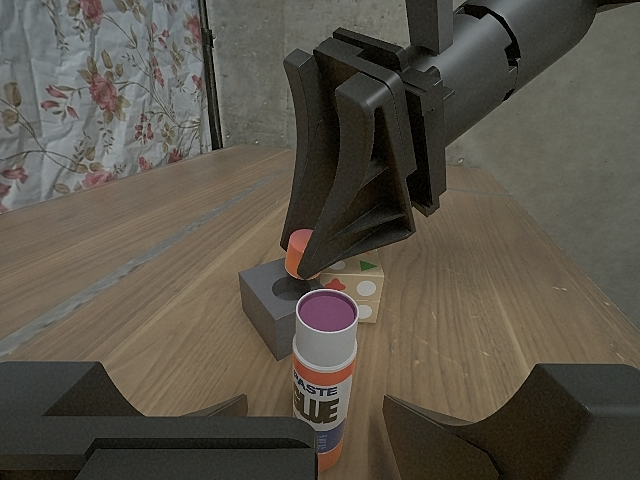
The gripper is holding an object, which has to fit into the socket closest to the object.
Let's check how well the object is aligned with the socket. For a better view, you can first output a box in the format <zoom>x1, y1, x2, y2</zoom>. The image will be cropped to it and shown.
<zoom>240, 240, 340, 340</zoom>
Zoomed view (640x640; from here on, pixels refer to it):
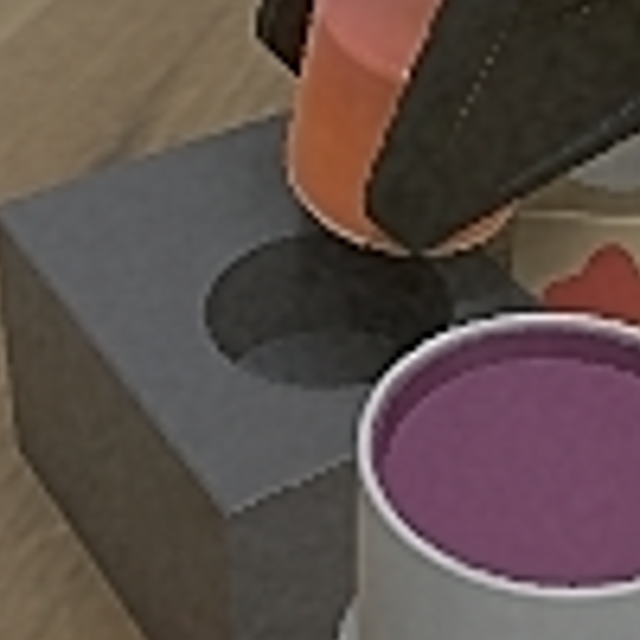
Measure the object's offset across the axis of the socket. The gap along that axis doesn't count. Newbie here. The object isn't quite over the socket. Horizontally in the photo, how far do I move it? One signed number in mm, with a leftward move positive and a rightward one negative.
+8.4 mm
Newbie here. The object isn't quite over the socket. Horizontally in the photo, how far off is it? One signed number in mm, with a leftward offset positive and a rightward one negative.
-8.4 mm
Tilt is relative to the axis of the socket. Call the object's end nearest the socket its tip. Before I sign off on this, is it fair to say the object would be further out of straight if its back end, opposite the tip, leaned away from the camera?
No
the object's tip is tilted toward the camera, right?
no
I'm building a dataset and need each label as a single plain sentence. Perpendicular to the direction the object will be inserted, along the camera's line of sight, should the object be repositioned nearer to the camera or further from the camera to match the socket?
It should be repositioned nearer to the camera.
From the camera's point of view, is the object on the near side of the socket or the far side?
The far side.
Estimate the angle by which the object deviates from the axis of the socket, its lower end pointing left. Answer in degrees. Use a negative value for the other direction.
9
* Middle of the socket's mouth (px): (329, 305)
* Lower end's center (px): (403, 167)
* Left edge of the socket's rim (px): (204, 306)
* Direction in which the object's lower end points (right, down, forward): [-0.21, 0.76, 0.61]
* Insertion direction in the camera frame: [-0.04, 0.88, 0.48]
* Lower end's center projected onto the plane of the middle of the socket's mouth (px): (401, 267)
